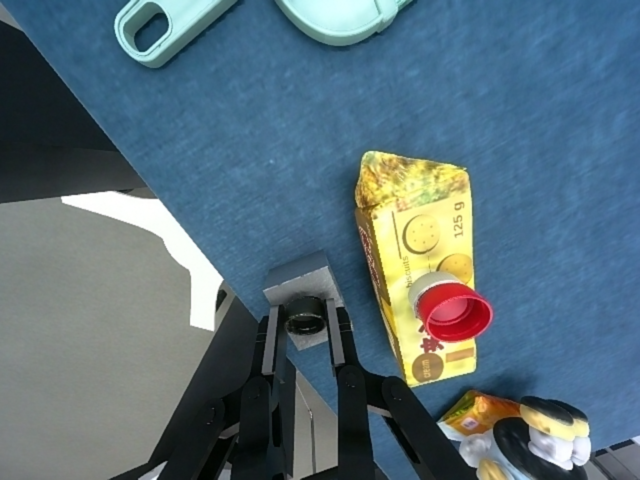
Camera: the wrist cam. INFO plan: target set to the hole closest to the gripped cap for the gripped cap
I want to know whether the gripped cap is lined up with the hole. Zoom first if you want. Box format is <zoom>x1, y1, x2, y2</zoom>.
<zoom>260, 250, 360, 350</zoom>
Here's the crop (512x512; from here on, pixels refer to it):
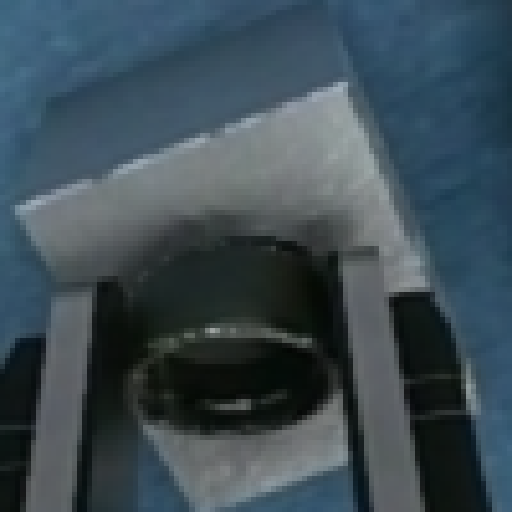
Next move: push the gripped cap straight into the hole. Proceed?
No. Tilt the gripped cap's tail end 19 deg to the near side, pivoting on its leading end. Move the gripped cap 2.0 mm right and 8.6 mm to the far side. Then guide it straight in.
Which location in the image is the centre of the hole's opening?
(245, 318)
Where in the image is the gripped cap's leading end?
(230, 298)
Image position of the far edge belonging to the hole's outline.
(248, 396)
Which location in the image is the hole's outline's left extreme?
(143, 325)
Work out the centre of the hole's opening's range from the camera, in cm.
14.5 cm
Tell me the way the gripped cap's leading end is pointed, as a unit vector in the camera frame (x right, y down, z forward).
[-0.08, -0.63, 0.77]
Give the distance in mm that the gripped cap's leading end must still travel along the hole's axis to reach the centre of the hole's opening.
5.8 mm
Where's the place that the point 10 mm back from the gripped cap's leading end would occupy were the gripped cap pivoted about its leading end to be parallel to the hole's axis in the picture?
(231, 355)
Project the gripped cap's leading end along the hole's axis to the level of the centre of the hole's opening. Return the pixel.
(229, 269)
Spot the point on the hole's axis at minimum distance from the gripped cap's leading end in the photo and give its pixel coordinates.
(247, 349)
